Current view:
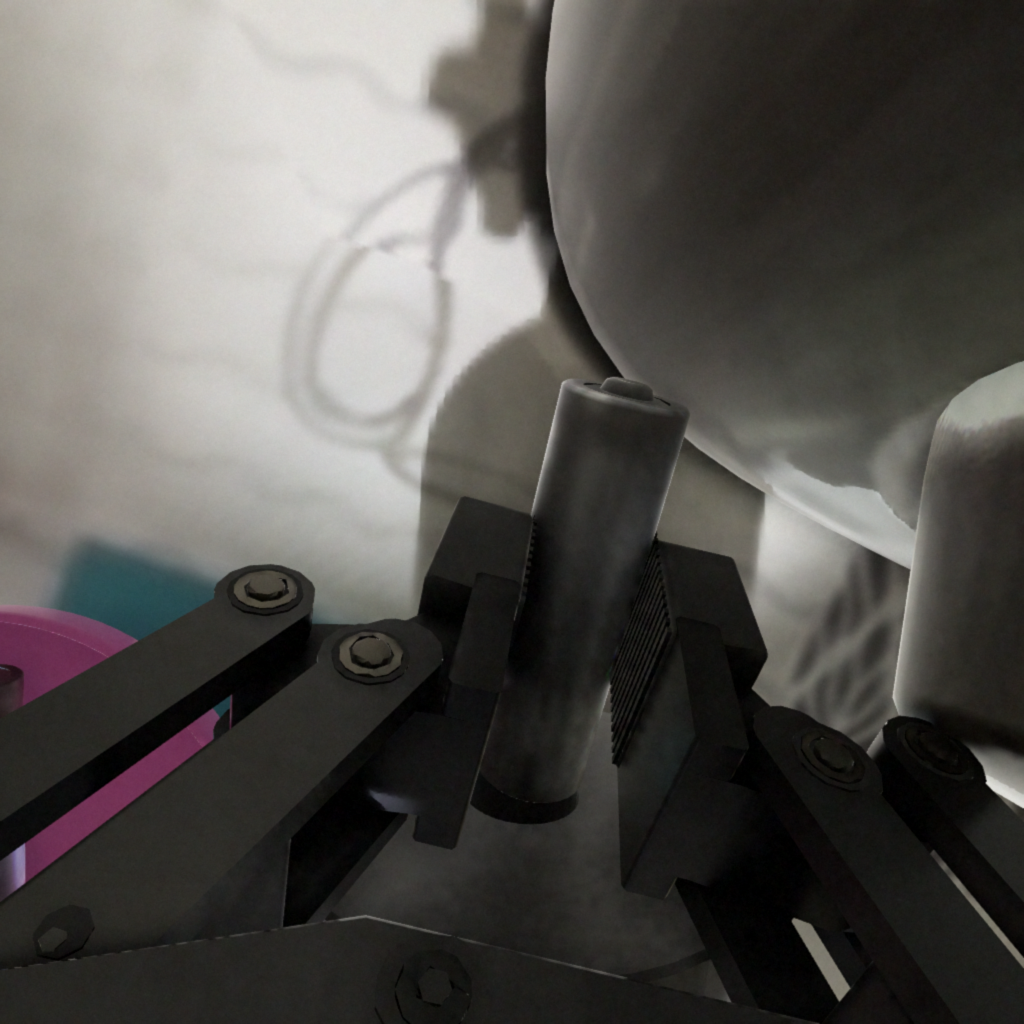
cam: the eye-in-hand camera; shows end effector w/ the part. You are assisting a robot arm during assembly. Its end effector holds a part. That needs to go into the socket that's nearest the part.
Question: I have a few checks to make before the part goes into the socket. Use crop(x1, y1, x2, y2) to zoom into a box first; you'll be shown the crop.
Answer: crop(230, 420, 780, 970)
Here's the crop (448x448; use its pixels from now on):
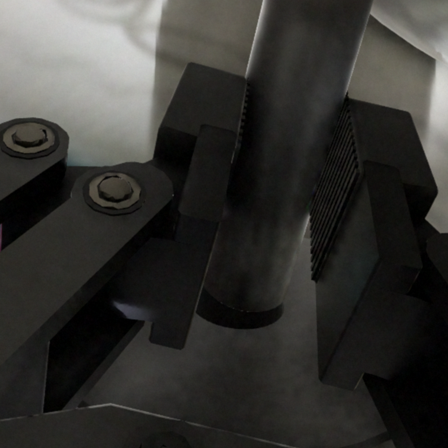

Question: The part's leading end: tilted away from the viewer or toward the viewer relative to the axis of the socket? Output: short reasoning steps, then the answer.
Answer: If it were straight, the part would be seen about 62° from end-on
It's seen about 53° from end-on
Its back end leans 62 - 53 = 9° toward the viewer, so its leading end points away from the viewer
Final answer: away

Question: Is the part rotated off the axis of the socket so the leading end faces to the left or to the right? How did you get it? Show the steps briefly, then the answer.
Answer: Leading end at (242, 282)
30 mm back along its center line: (290, 100)
If it were straight, that would be at (262, 86)
The difference has a component of 28.7 px to the right
At about 7.2 px/mm, that's 28.7 / 7.2 = 4.0 mm
Its back end leans asin(4.0 / 30) = 8° that way, so its leading end points to the left
Final answer: left

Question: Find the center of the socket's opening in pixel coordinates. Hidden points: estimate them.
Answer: (236, 301)

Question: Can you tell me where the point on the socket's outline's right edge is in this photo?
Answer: (284, 307)

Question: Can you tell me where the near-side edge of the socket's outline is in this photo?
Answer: (233, 328)

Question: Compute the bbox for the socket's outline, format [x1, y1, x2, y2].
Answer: [188, 277, 284, 329]

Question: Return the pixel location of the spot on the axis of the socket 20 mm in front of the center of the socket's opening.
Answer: (249, 174)

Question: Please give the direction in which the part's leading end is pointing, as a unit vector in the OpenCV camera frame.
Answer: [-0.21, 0.93, 0.30]

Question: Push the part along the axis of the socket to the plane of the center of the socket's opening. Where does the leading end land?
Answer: (240, 301)

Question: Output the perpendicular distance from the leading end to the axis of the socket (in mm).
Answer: 0.6 mm
